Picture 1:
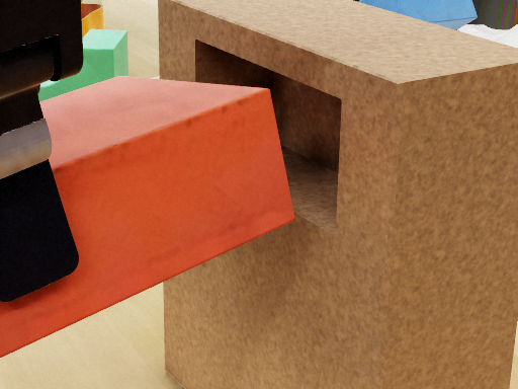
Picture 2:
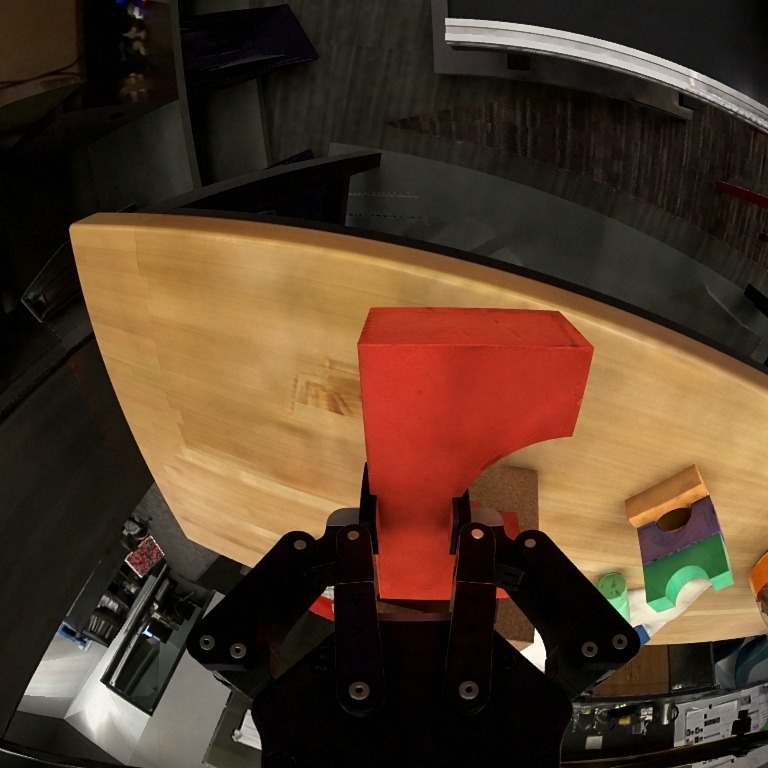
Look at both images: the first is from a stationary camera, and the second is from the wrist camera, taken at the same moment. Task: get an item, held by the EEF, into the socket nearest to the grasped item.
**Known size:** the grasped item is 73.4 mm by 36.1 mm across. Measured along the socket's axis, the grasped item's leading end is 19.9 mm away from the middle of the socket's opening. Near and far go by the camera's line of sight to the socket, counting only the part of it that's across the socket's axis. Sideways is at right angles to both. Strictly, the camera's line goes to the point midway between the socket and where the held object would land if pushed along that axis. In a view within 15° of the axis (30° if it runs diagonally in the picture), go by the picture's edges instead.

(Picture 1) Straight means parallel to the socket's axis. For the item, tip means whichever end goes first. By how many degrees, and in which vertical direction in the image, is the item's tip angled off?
9° up
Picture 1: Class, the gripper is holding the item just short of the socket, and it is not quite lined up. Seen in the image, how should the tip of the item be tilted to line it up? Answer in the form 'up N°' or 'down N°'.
down 9°
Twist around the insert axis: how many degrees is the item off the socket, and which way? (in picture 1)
10°, counterclockwise
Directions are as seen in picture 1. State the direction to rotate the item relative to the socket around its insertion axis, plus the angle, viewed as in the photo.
clockwise, 10°
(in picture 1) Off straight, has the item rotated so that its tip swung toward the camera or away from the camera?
Away from the camera
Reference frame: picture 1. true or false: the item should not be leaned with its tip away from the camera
true
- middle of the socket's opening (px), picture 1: (260, 130)
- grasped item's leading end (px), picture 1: (200, 142)
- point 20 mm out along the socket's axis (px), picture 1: (200, 141)
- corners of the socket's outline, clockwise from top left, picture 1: (195, 38), (341, 99), (335, 236), (195, 155)
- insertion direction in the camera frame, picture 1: [0.84, -0.19, 0.51]
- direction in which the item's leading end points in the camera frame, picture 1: [0.77, -0.34, 0.55]
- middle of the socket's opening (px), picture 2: (440, 586)
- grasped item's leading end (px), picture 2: (446, 573)
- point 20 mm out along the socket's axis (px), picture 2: (446, 573)
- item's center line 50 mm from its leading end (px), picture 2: (454, 519)
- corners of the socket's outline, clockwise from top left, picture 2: (388, 547), (501, 569), (495, 623), (372, 599)
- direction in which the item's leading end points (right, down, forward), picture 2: [0.04, 0.87, 0.49]
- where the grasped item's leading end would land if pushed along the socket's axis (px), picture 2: (440, 585)
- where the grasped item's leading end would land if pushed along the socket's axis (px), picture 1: (260, 131)
